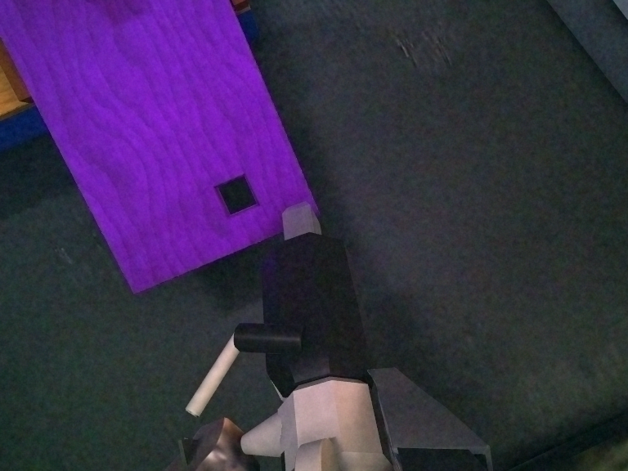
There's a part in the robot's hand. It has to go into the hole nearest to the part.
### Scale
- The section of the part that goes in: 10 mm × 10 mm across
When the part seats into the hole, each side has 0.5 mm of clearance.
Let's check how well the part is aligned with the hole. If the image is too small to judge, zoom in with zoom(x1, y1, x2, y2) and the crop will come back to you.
zoom(170, 130, 420, 380)
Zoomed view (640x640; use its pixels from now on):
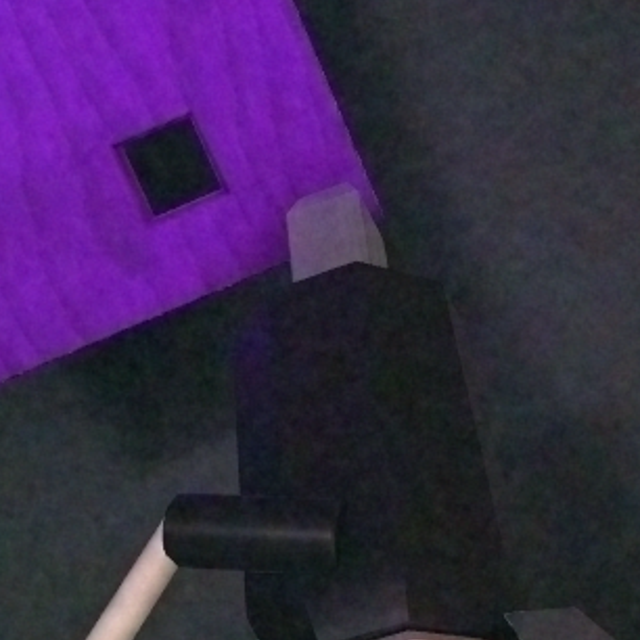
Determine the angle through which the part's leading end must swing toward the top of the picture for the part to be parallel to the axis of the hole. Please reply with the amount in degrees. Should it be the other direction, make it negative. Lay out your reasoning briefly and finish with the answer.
Leading end at [331, 207]
50 mm back along its center line: [379, 533]
If it were straight, that would be at [330, 278]
The difference has a component of 282.9 px toward the bottom of the picture
At about 9.94 px/mm, that's 282.9 / 9.94 = 28.5 mm
Its rear end leans asin(28.5 / 50) = 35° that way, so its leading end points toward the top of the picture
Answer: -35
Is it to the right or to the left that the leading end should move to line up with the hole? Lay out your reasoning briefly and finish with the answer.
Leading end at [331, 207], hole at [168, 169]
Gap along the axis ≈ 6.0 mm
Pushed straight in, it lands at [331, 202]
Its miss has a component of 162.9 px to the right
Scale that way ≈ 7.32 px/mm
Offset = 162.9 / 7.32 = 22.3 mm
Answer: left
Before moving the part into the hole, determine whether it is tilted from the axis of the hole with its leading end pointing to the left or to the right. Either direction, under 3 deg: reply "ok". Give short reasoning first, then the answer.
Leading end at [331, 207]
50 mm back along its center line: [379, 533]
If it were straight, that would be at [330, 278]
The difference has a component of 50.4 px to the right
At about 10.34 px/mm, that's 50.4 / 10.34 = 4.9 mm
Its rear end leans asin(4.9 / 50) = 6° that way, so its leading end points to the left
Answer: left
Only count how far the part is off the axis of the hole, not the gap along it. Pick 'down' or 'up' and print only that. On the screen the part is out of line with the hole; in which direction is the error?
down
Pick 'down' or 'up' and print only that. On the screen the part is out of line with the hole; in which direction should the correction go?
up
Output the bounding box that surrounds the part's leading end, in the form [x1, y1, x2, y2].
[291, 176, 370, 237]
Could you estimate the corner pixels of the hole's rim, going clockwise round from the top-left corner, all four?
[110, 146], [189, 113], [225, 192], [147, 225]
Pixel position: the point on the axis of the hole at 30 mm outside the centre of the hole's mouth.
[130, 196]
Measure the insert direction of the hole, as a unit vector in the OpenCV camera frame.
[-0.03, -0.18, 0.98]
